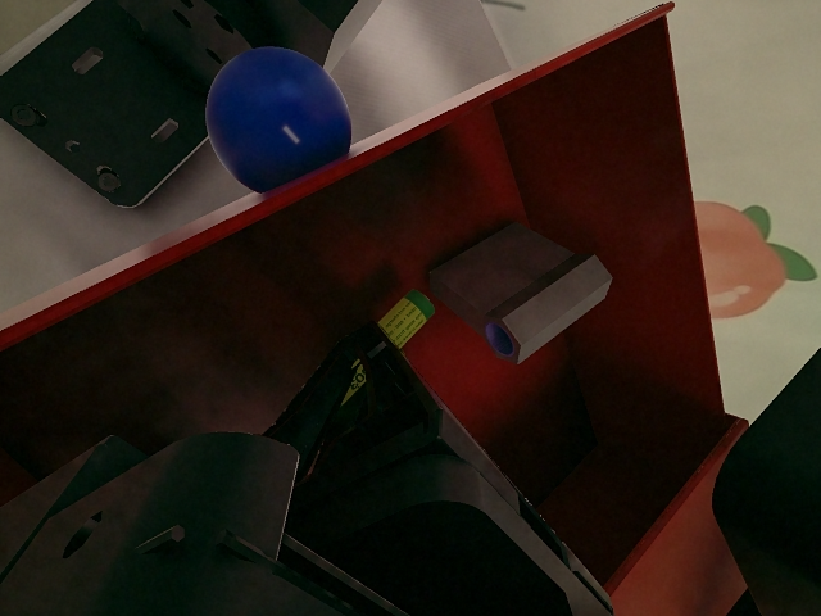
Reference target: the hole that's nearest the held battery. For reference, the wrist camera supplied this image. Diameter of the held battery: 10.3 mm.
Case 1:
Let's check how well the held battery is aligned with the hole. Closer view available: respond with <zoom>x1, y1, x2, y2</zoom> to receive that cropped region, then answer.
<zoom>330, 180, 530, 380</zoom>
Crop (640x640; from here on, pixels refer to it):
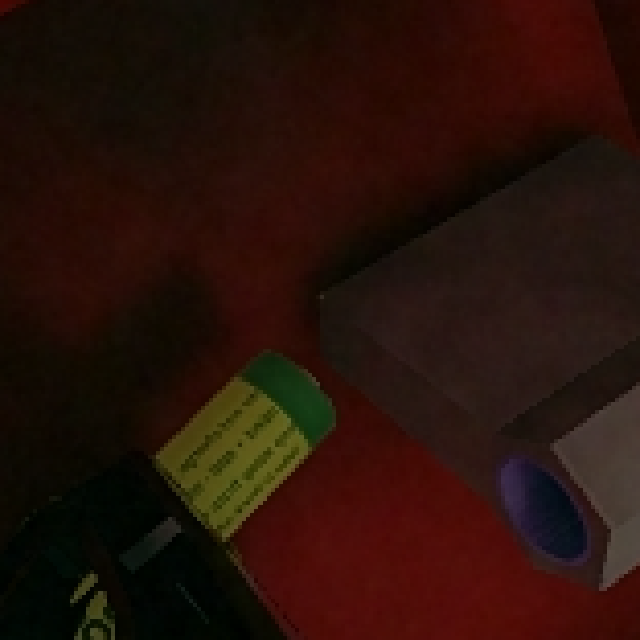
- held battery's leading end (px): (308, 378)
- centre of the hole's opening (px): (542, 510)
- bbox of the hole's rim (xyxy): [500, 460, 586, 560]
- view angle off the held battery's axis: 75°
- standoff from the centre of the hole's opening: 1.1 cm
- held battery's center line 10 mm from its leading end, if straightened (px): (226, 428)
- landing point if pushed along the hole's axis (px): (396, 324)
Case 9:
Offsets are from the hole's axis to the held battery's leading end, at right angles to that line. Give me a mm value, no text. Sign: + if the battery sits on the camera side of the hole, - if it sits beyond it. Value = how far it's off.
-3
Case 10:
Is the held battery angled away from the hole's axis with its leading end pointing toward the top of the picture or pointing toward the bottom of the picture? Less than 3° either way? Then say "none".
up
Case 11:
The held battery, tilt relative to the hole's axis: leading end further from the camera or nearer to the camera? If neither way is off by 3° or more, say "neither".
nearer
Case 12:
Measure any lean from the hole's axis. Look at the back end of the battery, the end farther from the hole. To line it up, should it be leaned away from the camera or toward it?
Toward it
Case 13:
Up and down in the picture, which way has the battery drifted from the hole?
Up
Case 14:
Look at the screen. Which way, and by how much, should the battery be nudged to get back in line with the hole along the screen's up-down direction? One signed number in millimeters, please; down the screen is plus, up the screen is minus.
+23 mm
